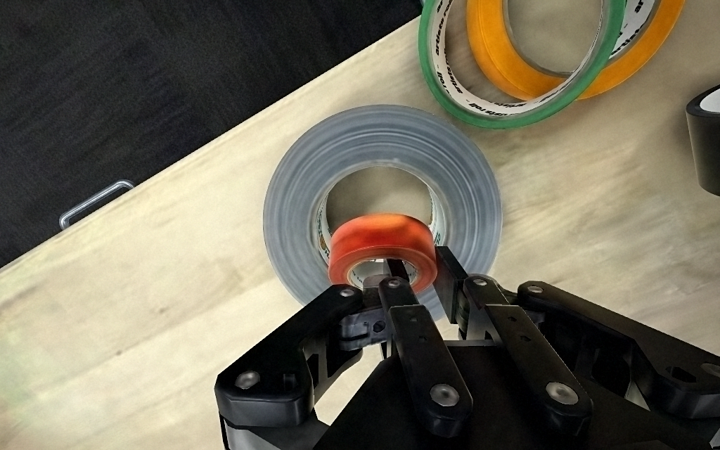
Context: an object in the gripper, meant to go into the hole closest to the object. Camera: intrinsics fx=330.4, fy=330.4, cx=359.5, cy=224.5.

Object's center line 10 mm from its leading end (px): [382, 261]
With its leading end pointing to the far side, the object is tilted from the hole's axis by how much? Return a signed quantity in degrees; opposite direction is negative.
-33
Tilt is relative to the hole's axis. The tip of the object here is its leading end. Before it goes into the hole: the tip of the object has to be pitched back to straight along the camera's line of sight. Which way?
Away from the lens
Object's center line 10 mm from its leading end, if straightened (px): [382, 253]
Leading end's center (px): [381, 245]
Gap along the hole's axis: 18 mm
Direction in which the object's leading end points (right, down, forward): [-0.01, -0.78, 0.62]
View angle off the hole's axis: 20 degrees
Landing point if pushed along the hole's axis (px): [380, 233]
